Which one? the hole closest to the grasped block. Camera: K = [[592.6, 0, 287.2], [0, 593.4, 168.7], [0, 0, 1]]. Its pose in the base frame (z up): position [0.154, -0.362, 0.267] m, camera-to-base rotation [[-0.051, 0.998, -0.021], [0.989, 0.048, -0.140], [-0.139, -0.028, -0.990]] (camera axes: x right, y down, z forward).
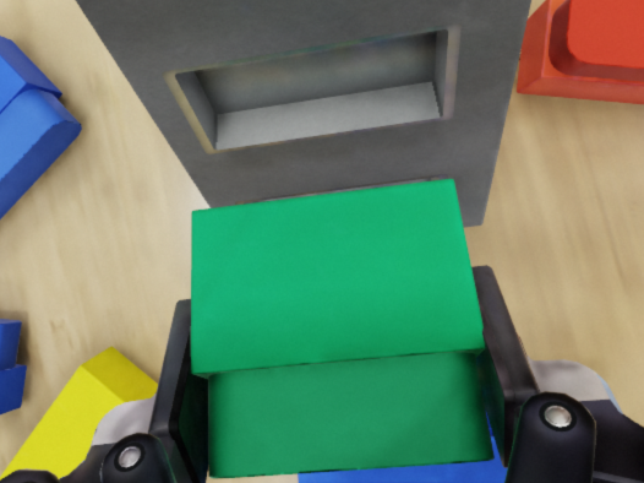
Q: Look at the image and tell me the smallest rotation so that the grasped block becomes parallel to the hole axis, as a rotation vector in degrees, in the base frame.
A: [1, -6, 0]

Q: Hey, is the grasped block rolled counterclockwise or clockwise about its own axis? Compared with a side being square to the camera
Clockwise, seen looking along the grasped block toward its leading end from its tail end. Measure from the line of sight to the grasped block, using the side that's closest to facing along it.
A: counterclockwise

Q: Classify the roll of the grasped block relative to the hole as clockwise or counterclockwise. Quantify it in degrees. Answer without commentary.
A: clockwise, 1°

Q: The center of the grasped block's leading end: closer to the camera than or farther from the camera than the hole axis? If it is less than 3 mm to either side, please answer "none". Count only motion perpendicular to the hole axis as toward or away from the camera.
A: farther

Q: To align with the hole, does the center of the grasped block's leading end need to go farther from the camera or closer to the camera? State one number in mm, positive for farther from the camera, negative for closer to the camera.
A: -12.3

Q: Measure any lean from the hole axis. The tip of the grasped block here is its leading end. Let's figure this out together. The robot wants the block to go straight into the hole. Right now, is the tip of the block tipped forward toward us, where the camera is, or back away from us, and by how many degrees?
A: Forward toward us, 6 degrees.

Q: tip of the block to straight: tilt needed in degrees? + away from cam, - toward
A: +6°
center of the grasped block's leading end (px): [325, 216]
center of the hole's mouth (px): [317, 97]
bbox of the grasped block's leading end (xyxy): [190, 177, 454, 247]
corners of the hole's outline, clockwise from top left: [173, 74], [448, 28], [443, 117], [214, 150]

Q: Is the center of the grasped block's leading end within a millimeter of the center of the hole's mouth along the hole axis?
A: no
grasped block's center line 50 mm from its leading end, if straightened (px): [344, 424]
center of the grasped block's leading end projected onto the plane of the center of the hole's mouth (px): [317, 124]
